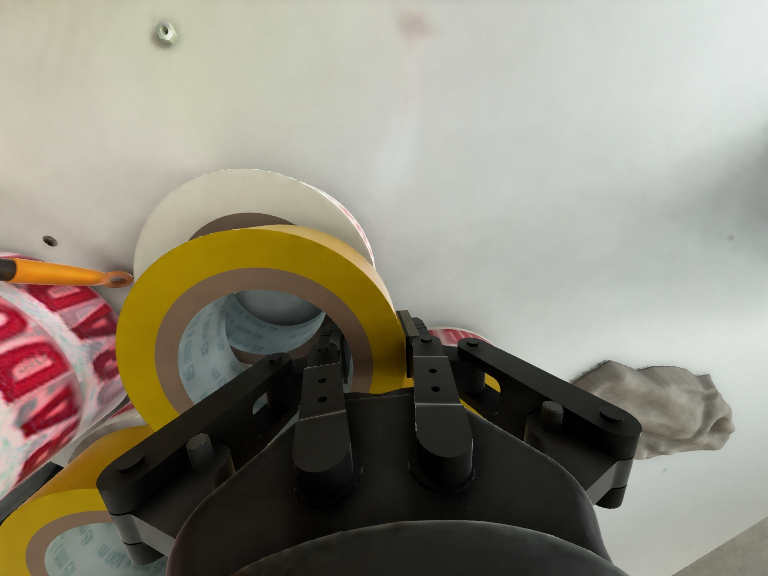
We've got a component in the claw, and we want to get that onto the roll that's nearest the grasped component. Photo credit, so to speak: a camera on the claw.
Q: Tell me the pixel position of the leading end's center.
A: (291, 331)

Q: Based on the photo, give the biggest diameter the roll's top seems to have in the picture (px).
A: 252

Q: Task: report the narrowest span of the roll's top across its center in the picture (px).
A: 219

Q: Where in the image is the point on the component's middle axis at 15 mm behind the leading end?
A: (285, 342)

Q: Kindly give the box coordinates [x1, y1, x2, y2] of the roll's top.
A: [132, 167, 378, 393]

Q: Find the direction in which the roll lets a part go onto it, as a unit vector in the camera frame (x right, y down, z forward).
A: [-0.06, -0.29, 0.96]

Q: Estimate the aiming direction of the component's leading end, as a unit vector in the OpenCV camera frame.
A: [-0.08, -0.27, 0.96]

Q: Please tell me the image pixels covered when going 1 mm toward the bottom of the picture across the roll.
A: 1.6

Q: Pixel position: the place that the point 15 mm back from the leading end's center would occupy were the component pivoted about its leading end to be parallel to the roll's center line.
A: (284, 343)

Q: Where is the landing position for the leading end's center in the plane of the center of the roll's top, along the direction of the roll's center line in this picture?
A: (292, 330)

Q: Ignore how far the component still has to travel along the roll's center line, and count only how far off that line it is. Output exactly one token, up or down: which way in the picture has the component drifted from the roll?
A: down

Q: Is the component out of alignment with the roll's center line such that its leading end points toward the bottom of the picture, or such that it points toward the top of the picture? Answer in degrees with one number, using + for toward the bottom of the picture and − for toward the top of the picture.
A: 1

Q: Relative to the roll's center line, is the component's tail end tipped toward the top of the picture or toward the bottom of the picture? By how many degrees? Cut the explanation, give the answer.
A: 1 degree up

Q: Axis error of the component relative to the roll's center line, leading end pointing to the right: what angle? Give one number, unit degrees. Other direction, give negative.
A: -1

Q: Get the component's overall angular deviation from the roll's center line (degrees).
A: 1
